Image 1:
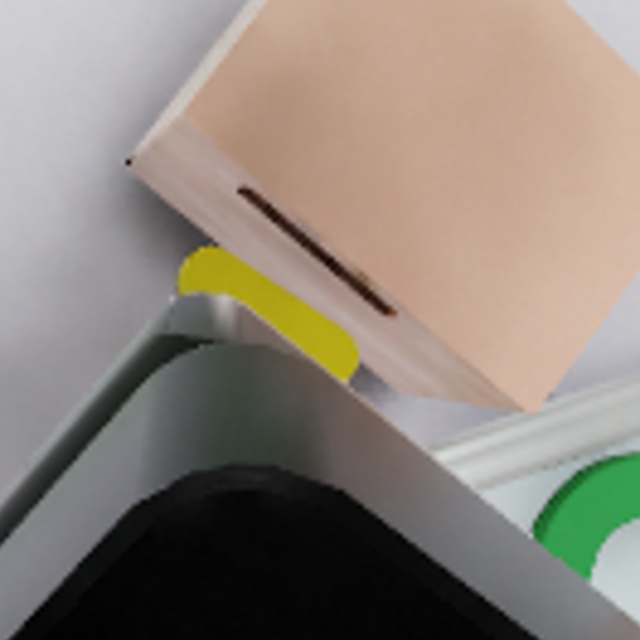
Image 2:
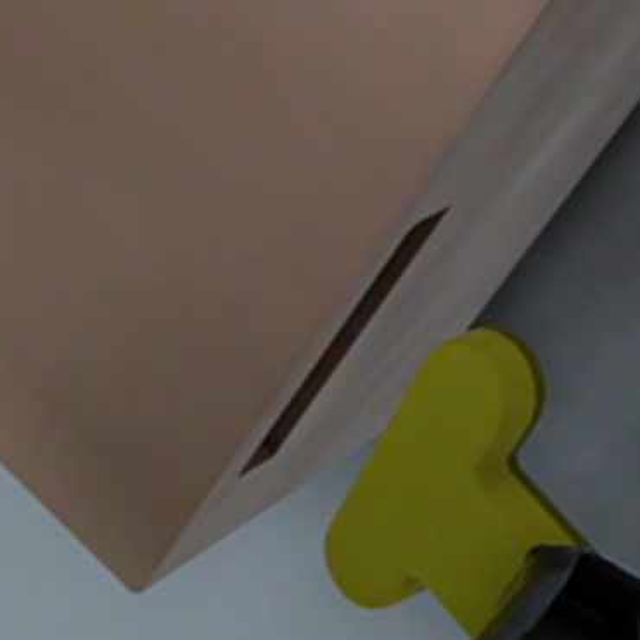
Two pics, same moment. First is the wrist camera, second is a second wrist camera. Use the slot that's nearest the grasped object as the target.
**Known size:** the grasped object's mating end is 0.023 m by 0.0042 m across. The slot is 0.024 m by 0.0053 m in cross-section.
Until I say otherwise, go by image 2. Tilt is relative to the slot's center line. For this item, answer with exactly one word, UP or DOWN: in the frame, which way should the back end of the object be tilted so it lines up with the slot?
UP
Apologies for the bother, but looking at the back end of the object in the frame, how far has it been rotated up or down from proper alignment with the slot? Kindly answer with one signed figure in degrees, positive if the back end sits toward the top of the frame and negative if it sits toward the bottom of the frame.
-5°
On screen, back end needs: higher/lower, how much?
Higher, 5°
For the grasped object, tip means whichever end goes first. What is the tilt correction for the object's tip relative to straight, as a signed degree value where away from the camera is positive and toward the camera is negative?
-10°
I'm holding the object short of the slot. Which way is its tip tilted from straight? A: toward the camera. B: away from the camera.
B
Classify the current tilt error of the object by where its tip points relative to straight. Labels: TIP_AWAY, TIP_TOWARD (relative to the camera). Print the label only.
TIP_AWAY
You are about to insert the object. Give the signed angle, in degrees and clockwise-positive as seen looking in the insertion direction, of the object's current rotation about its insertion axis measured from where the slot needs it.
-7°
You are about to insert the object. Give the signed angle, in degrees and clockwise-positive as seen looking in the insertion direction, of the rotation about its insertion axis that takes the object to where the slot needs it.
+7°
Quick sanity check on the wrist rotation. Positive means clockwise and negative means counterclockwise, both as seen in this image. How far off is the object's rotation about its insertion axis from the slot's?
-7°
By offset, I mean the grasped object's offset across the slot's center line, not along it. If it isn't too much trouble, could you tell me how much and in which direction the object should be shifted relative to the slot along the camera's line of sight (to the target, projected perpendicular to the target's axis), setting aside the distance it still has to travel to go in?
1.1 mm away from the camera
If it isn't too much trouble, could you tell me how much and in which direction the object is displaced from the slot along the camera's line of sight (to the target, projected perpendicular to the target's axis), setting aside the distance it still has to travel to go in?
1.1 mm toward the camera
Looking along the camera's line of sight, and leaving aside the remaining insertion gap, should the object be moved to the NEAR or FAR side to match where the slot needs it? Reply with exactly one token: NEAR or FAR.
FAR
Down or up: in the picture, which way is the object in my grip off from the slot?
down
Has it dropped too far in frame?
Yes
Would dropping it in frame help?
No
